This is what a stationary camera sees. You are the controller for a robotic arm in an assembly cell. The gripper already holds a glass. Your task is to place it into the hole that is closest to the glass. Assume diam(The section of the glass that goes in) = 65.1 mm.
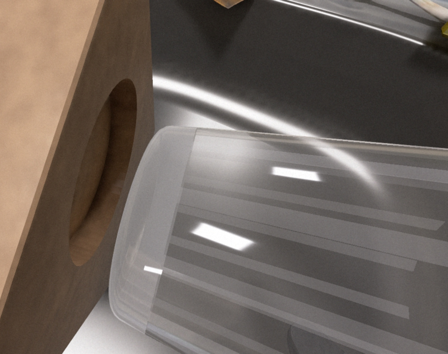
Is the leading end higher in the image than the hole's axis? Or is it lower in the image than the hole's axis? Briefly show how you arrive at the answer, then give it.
Leading end at (139, 215), hole at (111, 173)
Gap along the axis ≈ 14.4 mm
Pushed straight in, it lands at (100, 204)
Its miss has a component of 31.9 px down in the image
Scale that way ≈ 2.79 px/mm
Offset = 31.9 / 2.79 = 11.4 mm
Answer: lower
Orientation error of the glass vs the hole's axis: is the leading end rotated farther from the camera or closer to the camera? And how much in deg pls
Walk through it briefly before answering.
If it were straight, the glass would be seen about 86° from end-on
It's seen about 81° from end-on
Its rear end leans 86 - 81 = 5° closer to the camera, so its leading end points farther from the camera
Answer: farther, 5°
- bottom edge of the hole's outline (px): (85, 263)
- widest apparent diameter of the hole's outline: 193 px
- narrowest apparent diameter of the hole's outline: 46 px
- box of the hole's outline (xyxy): [69, 78, 136, 266]
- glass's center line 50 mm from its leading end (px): (297, 259)
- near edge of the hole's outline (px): (83, 157)
